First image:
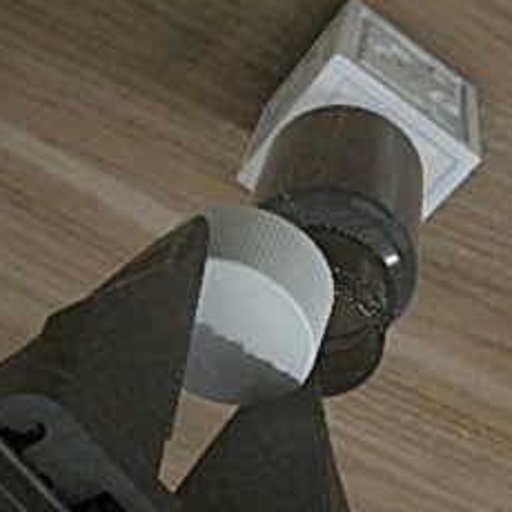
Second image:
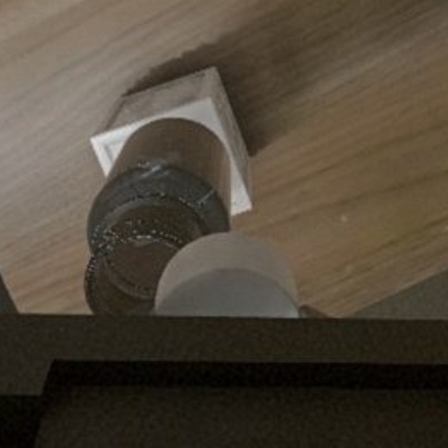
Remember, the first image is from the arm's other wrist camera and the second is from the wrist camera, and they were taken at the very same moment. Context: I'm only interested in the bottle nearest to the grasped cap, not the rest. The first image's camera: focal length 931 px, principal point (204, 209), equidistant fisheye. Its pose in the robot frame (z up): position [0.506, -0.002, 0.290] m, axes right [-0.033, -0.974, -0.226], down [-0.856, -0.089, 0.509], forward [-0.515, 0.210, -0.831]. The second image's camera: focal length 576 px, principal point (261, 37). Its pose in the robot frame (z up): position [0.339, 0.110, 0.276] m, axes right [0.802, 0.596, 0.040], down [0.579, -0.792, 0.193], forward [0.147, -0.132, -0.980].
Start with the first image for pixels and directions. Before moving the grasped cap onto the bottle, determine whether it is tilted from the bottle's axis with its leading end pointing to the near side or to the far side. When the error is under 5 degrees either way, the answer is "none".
none

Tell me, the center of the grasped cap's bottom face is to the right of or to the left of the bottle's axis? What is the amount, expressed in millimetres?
16.5 mm left

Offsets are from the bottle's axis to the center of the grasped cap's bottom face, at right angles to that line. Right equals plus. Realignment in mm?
16.5 mm

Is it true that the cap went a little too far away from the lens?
No

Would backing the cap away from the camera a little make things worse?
No
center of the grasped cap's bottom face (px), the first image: (245, 280)
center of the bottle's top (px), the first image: (308, 344)
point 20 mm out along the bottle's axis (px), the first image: (294, 405)
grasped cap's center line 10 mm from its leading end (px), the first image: (231, 310)
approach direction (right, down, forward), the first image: [0.23, -0.51, 0.83]
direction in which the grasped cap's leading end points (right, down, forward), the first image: [0.30, -0.53, 0.79]
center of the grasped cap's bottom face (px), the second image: (227, 298)
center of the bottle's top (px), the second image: (144, 288)
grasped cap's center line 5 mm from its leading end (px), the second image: (226, 308)
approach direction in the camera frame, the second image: [-0.04, -0.19, 0.98]
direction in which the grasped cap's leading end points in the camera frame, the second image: [-0.06, -0.11, 0.99]
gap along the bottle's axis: 4.2 mm
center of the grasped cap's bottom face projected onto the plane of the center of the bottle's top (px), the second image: (227, 288)
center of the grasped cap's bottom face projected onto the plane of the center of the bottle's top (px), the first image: (249, 269)

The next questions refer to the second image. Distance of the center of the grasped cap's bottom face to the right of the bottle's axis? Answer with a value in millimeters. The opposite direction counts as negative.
22.5

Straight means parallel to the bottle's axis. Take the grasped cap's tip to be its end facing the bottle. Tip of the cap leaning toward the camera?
No
